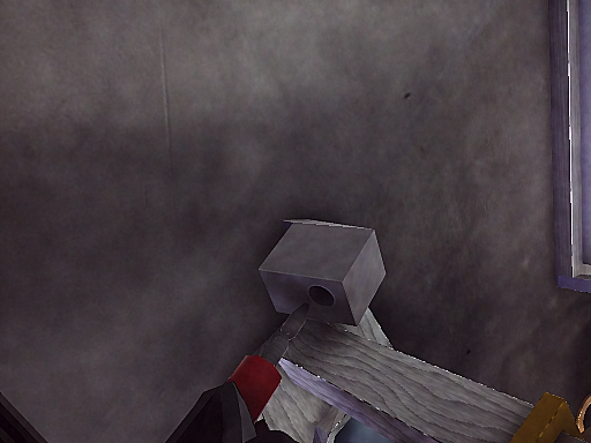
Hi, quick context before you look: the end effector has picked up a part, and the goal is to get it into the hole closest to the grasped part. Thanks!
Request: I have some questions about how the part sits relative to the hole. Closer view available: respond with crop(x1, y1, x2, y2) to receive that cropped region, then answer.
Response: crop(250, 260, 370, 380)
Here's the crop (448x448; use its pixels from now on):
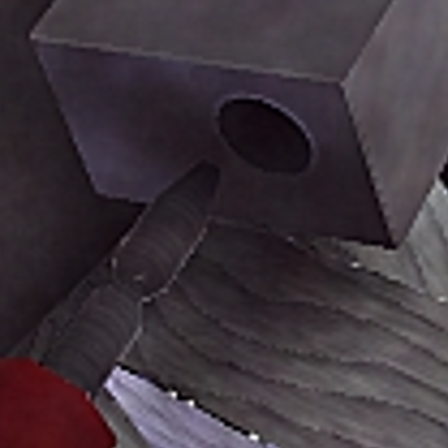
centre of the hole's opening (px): [264, 136]
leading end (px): [210, 169]
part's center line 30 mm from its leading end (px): [58, 393]
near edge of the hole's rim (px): [281, 110]
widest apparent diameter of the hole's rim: 105 px
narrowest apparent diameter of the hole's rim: 61 px
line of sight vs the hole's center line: 55°
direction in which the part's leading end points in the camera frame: [0.47, -0.58, 0.67]
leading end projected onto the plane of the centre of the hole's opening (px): [216, 159]
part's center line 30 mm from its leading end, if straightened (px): [61, 402]
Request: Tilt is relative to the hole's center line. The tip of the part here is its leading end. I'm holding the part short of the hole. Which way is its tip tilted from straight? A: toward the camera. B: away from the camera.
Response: B
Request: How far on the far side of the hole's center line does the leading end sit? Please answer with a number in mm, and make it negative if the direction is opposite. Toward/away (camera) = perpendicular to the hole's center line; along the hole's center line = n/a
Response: 7.8
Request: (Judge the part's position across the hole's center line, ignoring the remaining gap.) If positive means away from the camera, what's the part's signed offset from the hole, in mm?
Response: +7.8 mm
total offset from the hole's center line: 8.3 mm
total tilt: 2°
